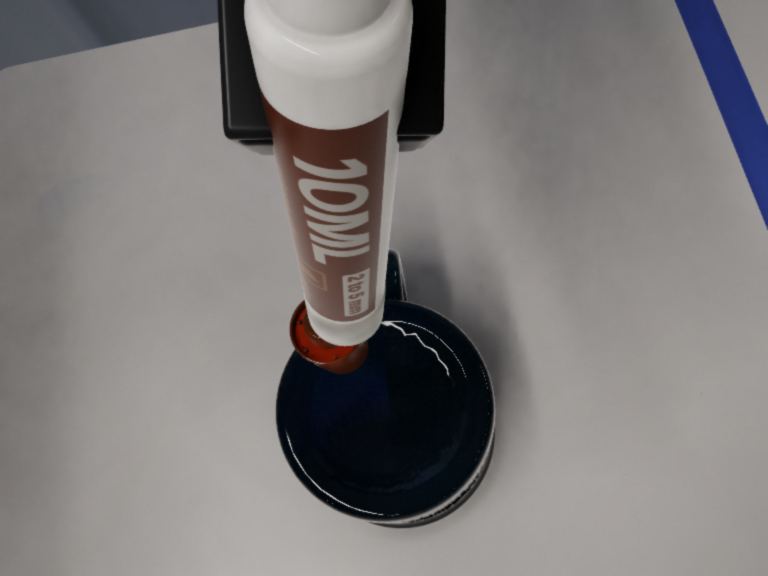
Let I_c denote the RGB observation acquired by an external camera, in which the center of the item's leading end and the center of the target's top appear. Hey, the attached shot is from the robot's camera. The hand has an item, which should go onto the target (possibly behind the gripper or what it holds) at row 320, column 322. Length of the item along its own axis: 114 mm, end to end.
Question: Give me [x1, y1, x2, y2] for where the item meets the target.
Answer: [290, 260, 430, 400]
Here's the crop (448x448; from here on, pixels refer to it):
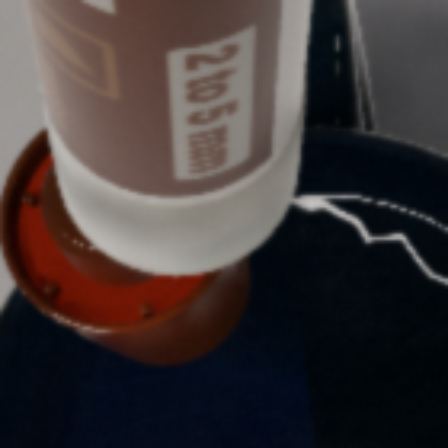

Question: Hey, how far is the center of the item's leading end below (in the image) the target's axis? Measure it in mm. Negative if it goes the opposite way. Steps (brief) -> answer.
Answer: Leading end at x=178, y=162, target at x=103, y=193
Gap along the axis ≈ 2.3 mm
Pushed straight on, it lands at x=183, y=171
Its miss has a component of 19.8 px toward the top of the picture
Scale that way ≈ 12.77 px/mm
Offset = 19.8 / 12.77 = 1.6 mm
Final answer: -1.6

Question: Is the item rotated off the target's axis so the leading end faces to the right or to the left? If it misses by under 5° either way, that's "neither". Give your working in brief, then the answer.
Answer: Leading end at x=178, y=162
20 mm back along its center line: x=172, y=55
If it were straight, that would be at x=126, y=70
The difference has a component of 45.2 px to the right
At about 15.27 px/mm, that's 45.2 / 15.27 = 3.0 mm
Its rear end leans asin(3.0 / 20) = 9° that way, so its leading end points to the left
Final answer: Left

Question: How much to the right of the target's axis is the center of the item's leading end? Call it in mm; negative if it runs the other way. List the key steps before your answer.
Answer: Leading end at x=178, y=162, target at x=103, y=193
Gap along the axis ≈ 2.3 mm
Pushed straight on, it lands at x=183, y=171
Its miss has a component of 79.9 px to the right
Scale that way ≈ 13.13 px/mm
Offset = 79.9 / 13.13 = 6.1 mm
Final answer: +6.1

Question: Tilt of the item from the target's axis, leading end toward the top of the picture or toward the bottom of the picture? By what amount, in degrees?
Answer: Down, 3°

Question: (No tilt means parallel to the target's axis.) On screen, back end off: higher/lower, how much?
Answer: Higher, 3°
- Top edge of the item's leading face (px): x=180, y=51
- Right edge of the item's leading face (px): x=298, y=164
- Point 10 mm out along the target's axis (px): x=74, y=153
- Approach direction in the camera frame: [0.11, 0.33, 0.94]
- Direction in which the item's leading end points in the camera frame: [-0.04, 0.38, 0.92]
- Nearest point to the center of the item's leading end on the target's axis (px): x=96, y=185
